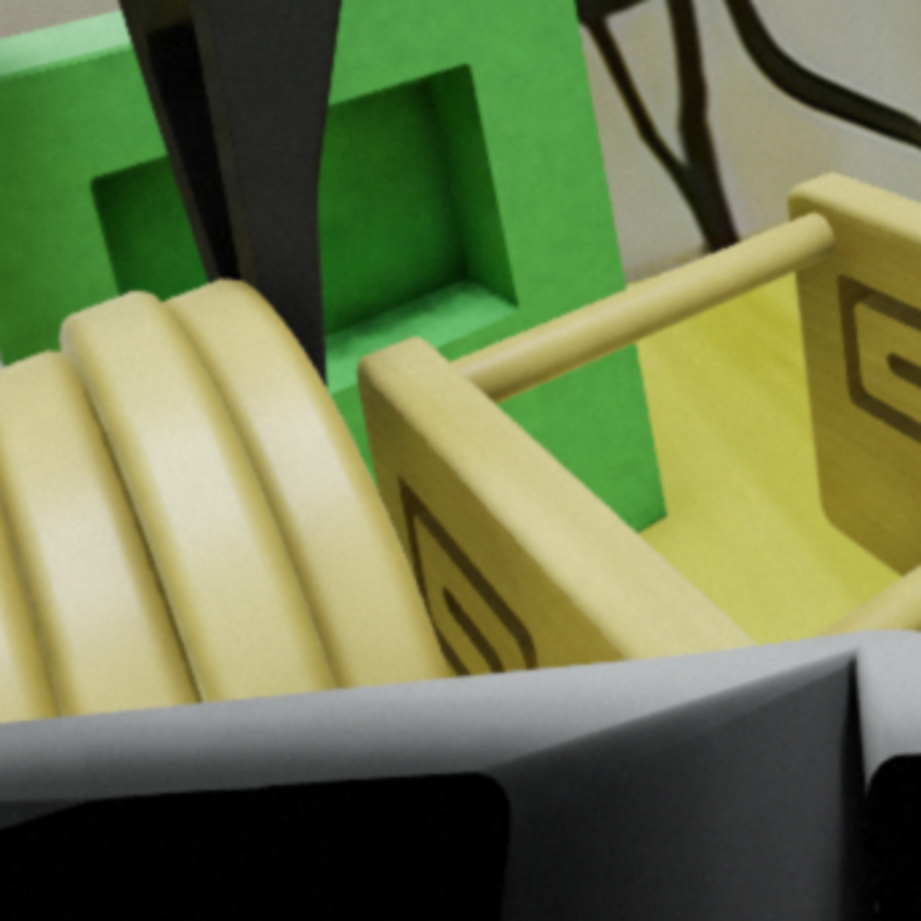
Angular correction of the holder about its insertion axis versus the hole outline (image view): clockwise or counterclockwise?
counterclockwise
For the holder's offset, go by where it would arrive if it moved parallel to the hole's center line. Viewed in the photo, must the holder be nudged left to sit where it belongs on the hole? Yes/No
Yes
